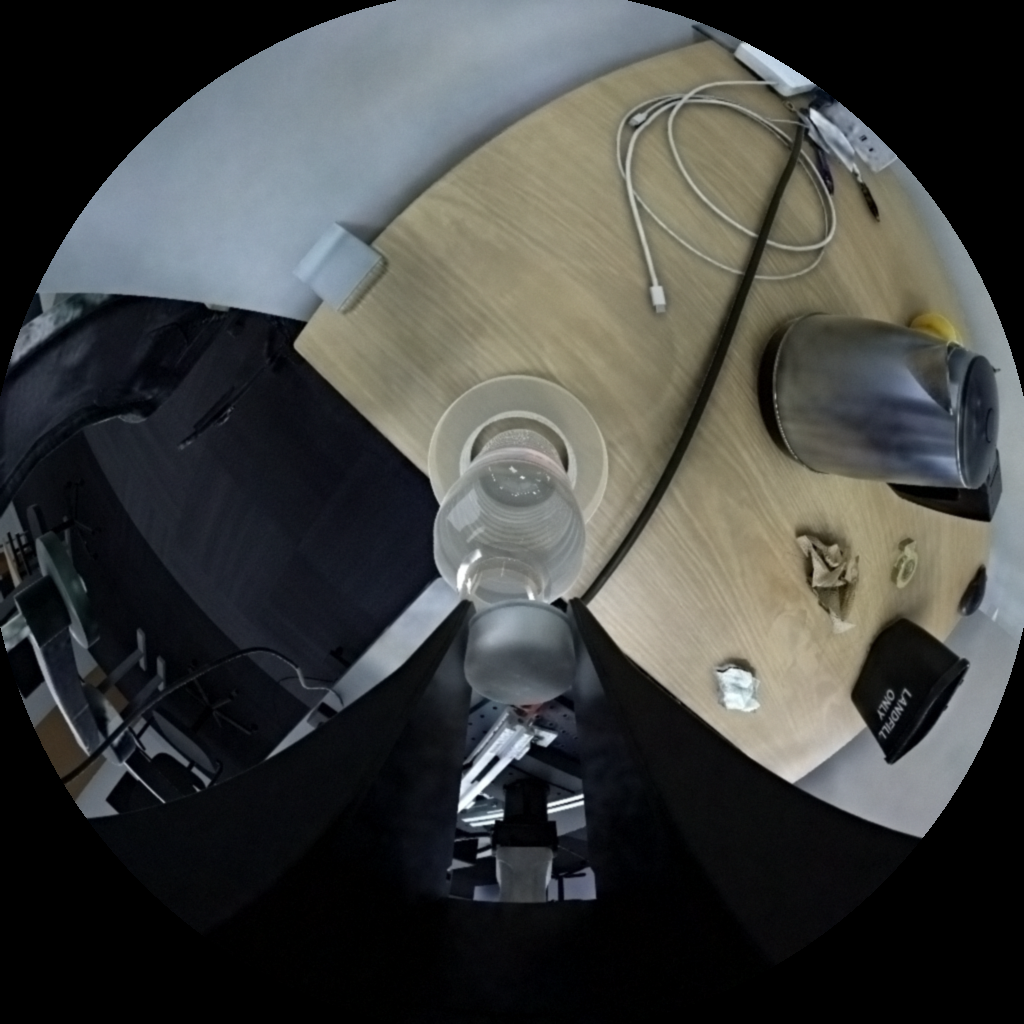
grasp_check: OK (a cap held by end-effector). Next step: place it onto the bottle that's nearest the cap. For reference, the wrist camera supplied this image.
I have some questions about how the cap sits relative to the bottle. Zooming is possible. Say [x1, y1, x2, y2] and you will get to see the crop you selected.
[420, 530, 600, 710]
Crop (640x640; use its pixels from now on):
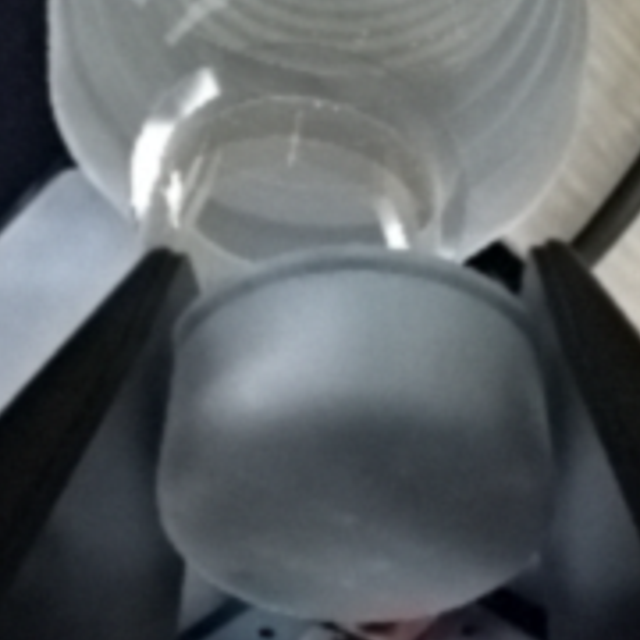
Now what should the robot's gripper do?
Tilt the cap's rear end 8 degrees towards the camera, pivoting on its leading end. Move the cap 6 mm left. Then push it straight on.
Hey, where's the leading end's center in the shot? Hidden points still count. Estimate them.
(358, 391)
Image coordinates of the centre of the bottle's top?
(288, 272)
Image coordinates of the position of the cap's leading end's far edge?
(343, 510)
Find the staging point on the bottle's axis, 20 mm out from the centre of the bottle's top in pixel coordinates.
(266, 433)
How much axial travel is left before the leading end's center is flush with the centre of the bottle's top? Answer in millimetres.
15 mm
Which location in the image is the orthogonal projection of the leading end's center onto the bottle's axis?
(273, 386)
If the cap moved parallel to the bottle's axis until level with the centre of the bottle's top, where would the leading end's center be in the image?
(363, 276)
